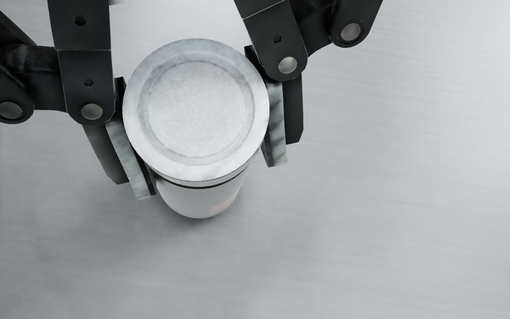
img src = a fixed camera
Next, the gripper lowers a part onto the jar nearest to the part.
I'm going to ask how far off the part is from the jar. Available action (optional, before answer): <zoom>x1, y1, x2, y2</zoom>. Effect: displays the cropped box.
<zoom>80, 10, 300, 230</zoom>
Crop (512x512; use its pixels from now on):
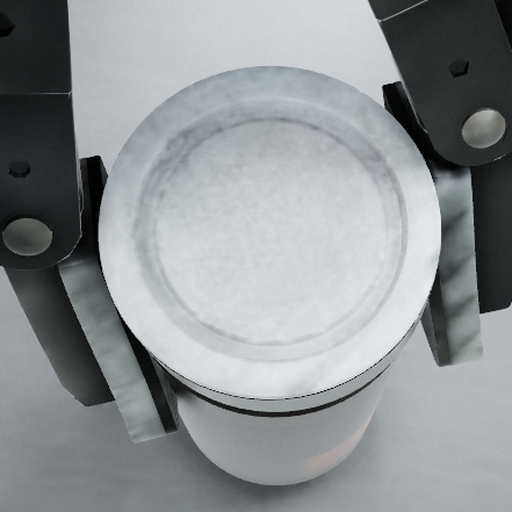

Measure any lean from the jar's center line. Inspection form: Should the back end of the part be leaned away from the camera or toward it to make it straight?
The back end should be leaned 3° away from the camera.

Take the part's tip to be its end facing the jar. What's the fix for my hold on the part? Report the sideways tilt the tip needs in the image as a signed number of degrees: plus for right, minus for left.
-3°

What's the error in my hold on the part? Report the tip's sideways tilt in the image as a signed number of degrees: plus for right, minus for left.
3°

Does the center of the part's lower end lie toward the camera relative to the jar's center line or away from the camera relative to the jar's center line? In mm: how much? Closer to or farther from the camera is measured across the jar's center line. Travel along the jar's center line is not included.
Toward, 0.4 mm

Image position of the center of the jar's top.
(275,269)

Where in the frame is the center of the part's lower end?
(276,254)

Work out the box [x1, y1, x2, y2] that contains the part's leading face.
[117, 104, 433, 411]

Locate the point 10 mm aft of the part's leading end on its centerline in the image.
(272,234)

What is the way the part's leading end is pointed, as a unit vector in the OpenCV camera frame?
[-0.06, 0.17, 0.98]

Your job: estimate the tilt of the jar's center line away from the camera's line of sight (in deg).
16 degrees

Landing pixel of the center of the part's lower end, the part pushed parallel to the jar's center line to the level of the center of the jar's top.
(276,272)
